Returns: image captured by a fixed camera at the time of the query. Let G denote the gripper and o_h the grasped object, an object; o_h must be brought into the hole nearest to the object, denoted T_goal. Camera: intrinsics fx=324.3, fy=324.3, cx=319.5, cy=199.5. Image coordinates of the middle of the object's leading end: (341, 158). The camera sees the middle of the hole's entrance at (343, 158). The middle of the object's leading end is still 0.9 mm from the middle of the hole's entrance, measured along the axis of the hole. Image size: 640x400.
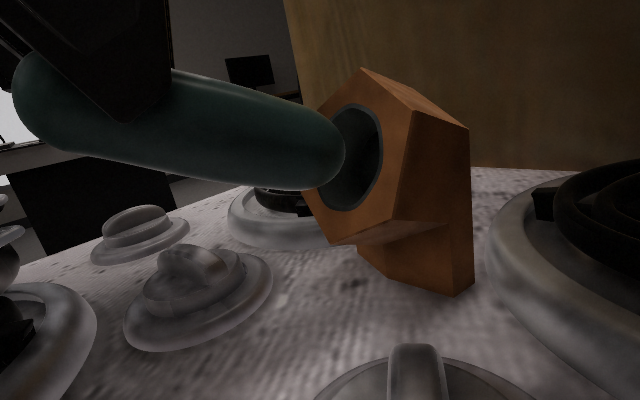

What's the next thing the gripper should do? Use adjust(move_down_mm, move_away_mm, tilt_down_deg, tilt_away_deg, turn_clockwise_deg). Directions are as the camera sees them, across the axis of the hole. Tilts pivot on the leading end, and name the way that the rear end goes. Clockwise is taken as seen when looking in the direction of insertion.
adjust(-0.2, 0.0, 1, -11, 0)
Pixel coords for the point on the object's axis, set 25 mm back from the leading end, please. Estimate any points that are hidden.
(255, 139)
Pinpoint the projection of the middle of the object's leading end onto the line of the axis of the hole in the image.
(341, 157)
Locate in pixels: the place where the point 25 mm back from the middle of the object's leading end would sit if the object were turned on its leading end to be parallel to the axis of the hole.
(260, 142)
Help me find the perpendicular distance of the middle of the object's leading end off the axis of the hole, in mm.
0
